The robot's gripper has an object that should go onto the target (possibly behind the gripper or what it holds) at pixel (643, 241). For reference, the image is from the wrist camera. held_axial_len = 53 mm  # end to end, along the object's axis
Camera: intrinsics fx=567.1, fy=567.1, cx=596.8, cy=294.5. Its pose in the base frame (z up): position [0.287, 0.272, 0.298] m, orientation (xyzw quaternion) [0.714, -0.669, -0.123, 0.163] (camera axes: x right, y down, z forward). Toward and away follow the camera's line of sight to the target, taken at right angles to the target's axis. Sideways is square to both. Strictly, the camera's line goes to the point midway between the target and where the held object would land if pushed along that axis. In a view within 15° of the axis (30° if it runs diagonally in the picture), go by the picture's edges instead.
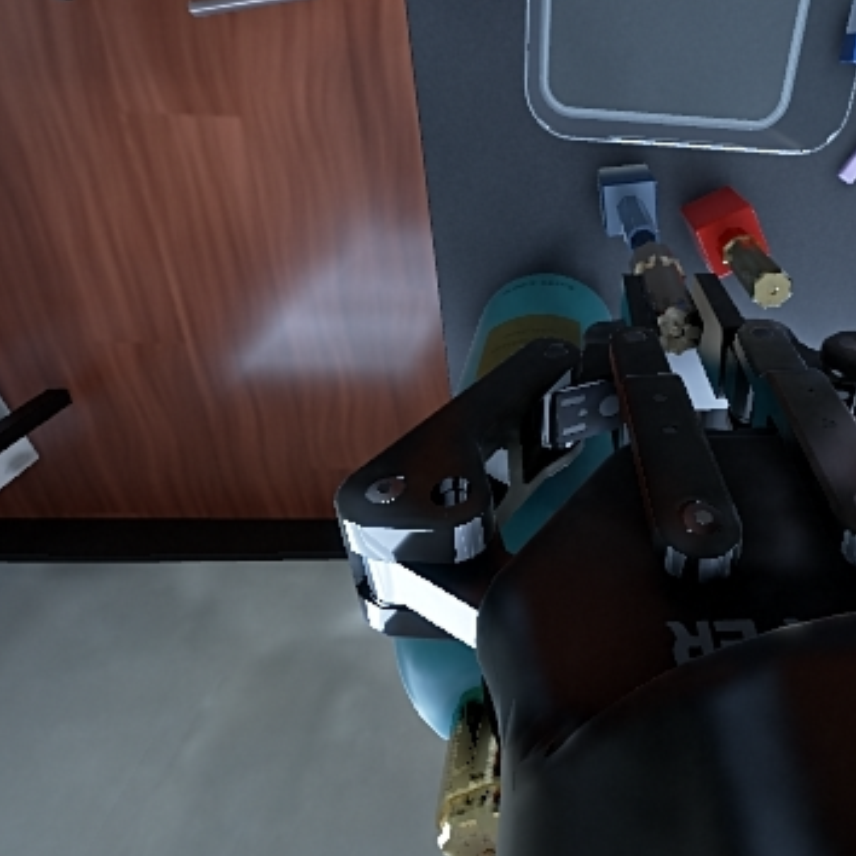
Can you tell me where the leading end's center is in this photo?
(651, 262)
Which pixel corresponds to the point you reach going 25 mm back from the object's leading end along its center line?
(662, 290)
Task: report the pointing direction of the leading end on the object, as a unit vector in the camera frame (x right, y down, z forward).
[-0.05, -0.42, 0.90]
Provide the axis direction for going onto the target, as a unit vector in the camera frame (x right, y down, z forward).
[-0.04, -0.40, 0.92]
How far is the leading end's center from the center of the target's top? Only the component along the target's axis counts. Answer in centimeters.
Unclear from this far: about 1.20 to 3.50 cm. A closer look would settle it.
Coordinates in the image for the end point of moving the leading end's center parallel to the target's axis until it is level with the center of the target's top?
(646, 249)
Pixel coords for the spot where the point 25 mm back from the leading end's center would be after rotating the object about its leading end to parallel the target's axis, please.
(661, 288)
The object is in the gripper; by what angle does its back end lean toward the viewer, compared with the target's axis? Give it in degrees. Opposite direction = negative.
-2
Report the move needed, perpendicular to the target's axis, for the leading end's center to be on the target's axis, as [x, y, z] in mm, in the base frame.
[2.9, 1.7, 0.0]
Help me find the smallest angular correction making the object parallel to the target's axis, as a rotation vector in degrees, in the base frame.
[0, 2, 0]
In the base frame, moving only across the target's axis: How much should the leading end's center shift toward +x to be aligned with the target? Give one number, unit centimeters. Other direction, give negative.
0.29
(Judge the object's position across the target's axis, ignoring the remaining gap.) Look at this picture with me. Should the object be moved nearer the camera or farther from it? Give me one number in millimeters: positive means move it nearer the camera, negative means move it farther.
+3.4 mm
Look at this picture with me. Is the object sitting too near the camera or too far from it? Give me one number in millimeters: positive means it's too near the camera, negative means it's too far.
-3.4 mm
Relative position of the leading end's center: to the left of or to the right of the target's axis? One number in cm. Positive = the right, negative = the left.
0.03
